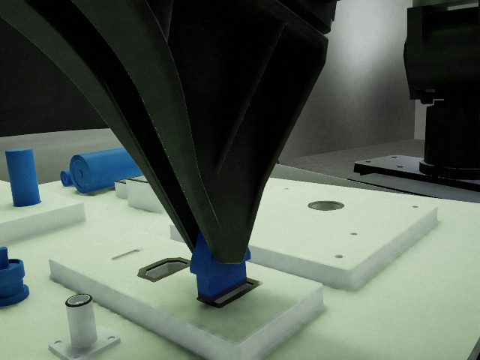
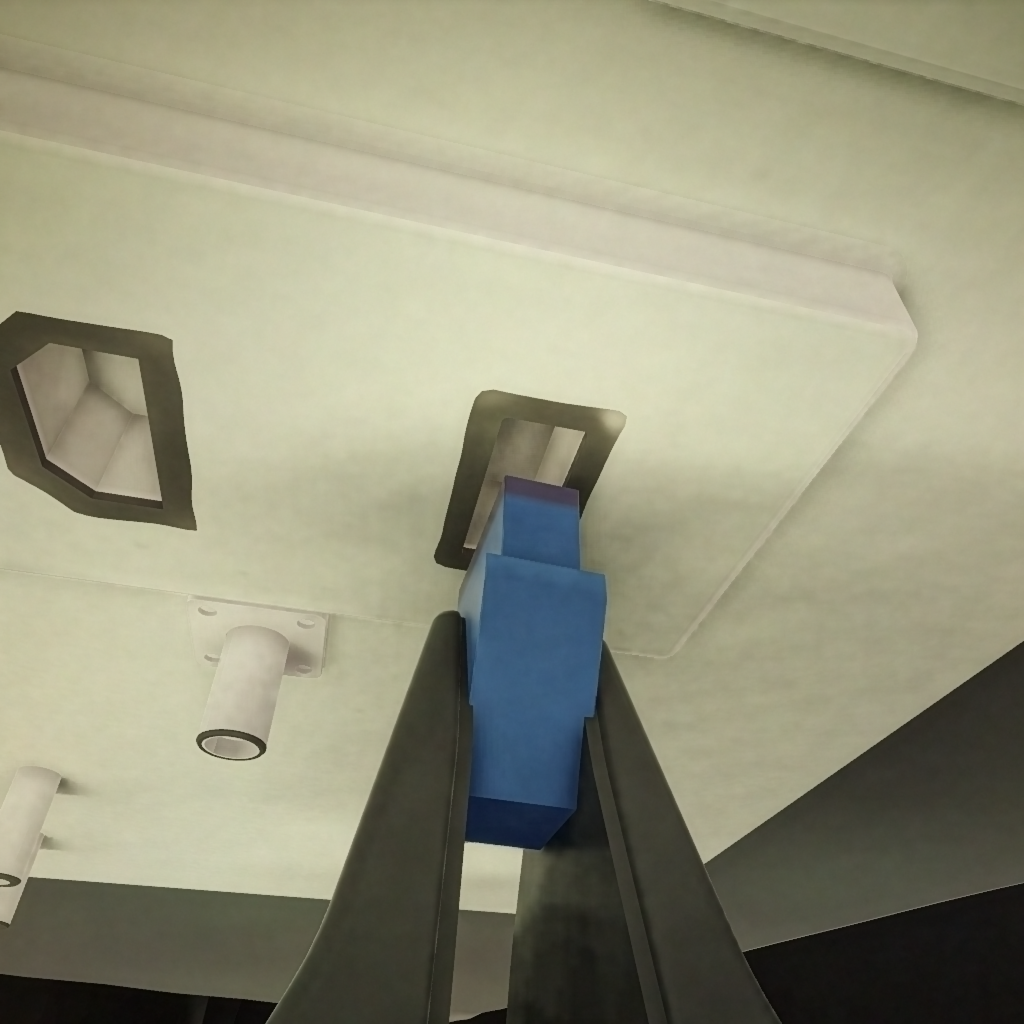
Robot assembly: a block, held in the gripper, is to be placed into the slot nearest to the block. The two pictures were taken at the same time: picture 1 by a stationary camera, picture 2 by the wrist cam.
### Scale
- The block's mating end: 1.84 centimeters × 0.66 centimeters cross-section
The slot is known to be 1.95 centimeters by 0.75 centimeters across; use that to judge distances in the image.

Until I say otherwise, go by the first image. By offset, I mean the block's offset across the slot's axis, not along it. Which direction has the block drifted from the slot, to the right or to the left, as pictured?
It has drifted to the left.
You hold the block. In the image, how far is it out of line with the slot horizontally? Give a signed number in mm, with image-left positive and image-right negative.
+2.5 mm
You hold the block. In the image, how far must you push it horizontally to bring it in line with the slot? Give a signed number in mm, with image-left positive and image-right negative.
-2.5 mm
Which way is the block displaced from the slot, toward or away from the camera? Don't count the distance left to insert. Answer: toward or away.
toward
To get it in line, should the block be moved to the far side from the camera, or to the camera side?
To the far side from the camera, 3.3 mm.
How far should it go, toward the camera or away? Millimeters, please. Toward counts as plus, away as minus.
-3.3 mm
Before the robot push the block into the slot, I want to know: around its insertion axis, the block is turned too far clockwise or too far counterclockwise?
Too far clockwise
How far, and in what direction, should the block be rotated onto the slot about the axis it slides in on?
2 degrees counterclockwise
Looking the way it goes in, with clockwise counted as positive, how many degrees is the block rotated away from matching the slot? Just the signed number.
+2
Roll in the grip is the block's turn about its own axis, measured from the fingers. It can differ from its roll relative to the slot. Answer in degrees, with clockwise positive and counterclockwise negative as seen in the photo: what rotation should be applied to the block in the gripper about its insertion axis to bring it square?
-2°
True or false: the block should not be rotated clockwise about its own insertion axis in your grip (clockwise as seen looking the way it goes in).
True
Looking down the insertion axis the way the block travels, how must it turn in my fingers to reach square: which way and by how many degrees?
Counterclockwise, 2 degrees
